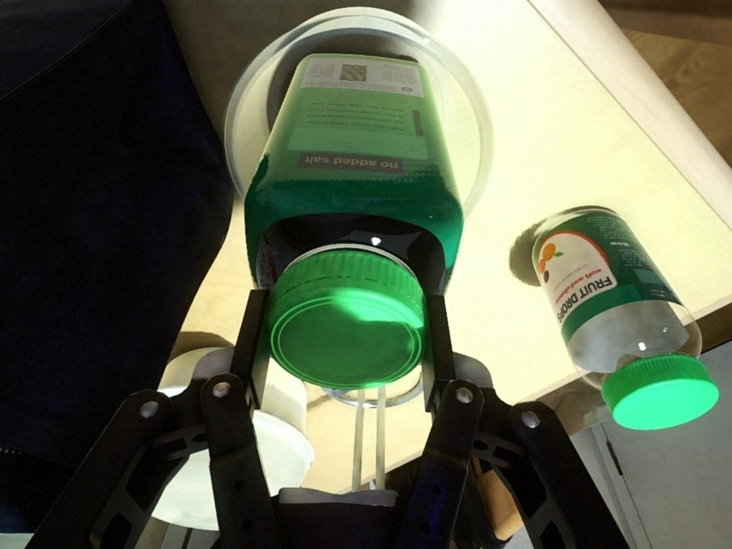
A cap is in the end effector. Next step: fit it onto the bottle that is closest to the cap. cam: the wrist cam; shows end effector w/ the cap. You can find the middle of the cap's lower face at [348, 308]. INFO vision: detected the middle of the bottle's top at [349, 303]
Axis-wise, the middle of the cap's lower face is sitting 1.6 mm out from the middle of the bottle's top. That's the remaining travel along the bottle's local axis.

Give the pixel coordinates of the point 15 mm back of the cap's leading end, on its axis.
[346, 339]

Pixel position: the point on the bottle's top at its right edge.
[421, 308]

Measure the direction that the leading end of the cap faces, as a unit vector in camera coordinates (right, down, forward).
[0.02, -0.69, 0.73]

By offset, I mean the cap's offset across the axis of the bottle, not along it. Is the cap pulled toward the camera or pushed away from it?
pushed

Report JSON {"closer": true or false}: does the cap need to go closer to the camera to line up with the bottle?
{"closer": true}

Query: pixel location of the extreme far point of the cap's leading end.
[345, 354]

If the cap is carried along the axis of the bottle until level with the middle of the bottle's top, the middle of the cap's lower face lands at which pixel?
[348, 305]

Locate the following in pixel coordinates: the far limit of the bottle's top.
[346, 348]

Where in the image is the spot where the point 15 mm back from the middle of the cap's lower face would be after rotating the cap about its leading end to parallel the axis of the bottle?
[346, 339]

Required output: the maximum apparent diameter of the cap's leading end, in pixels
154 px

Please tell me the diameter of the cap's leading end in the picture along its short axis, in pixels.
104 px
